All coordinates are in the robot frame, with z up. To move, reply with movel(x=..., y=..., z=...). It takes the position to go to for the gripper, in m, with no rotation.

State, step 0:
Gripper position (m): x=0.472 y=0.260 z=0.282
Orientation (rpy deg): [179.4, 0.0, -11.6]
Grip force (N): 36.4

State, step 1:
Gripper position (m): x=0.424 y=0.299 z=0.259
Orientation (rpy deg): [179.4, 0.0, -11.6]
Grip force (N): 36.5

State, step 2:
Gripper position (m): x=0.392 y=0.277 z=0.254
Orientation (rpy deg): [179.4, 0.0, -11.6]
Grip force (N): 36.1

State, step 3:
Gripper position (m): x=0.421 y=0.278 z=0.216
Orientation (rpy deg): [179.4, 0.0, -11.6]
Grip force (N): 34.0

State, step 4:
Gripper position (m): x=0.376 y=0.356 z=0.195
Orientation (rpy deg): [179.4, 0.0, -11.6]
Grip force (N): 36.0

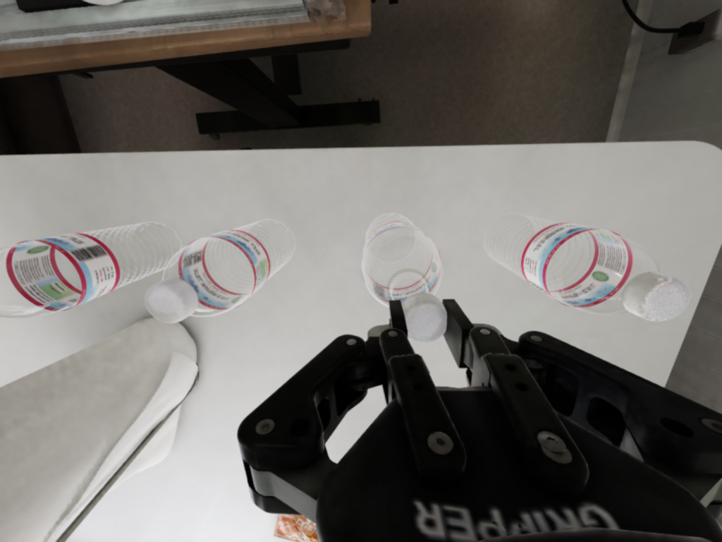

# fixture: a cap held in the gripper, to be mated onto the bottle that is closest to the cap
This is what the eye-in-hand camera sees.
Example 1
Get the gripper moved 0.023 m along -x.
movel(x=0.353, y=0.356, z=0.195)
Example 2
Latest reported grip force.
36.0 N
